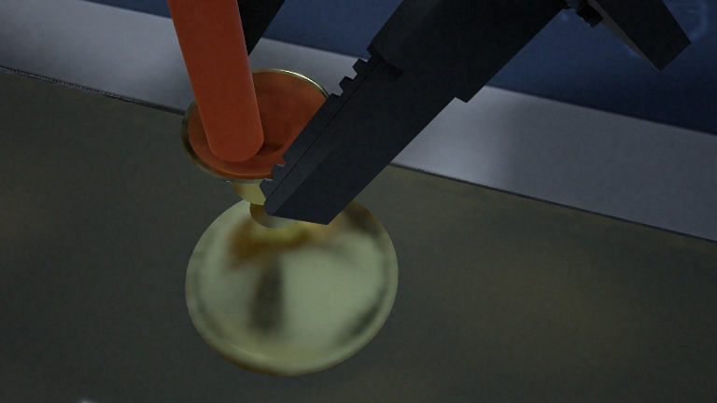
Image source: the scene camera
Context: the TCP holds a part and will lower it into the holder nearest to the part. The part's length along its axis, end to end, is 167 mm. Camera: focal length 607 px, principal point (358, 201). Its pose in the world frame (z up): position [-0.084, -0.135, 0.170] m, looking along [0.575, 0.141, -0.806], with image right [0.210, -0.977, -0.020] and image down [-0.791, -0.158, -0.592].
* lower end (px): (237, 143)
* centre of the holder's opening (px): (259, 119)
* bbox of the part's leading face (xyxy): [210, 125, 264, 163]
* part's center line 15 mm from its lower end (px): (224, 89)
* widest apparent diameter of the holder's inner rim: 138 px
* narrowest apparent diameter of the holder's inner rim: 98 px
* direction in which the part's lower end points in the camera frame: [0.02, 0.63, 0.78]
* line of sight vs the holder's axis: 45.0 degrees
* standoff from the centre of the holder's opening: 0.0013 m
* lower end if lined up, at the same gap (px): (258, 115)
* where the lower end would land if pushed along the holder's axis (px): (238, 148)
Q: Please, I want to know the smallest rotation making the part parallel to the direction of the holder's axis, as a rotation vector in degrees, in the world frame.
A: [0, -3, 0]
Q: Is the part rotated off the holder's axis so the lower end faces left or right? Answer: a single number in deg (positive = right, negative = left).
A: -1.0
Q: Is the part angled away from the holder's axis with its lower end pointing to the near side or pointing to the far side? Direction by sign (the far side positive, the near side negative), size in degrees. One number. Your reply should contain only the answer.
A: -2.5
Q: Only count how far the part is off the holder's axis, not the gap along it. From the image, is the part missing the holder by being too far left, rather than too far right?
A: Yes
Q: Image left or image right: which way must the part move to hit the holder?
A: Image right
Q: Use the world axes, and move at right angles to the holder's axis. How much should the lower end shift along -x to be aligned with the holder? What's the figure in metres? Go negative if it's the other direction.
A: -0.0090
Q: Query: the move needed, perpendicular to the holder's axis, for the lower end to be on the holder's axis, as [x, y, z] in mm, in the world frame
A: [9.0, -1.8, 0.0]
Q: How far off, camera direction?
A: 7.0 mm too close to the camera.
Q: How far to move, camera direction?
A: 7.0 mm away from the camera.
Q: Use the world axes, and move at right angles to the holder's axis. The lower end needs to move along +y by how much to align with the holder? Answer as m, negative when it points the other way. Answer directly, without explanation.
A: -0.0018
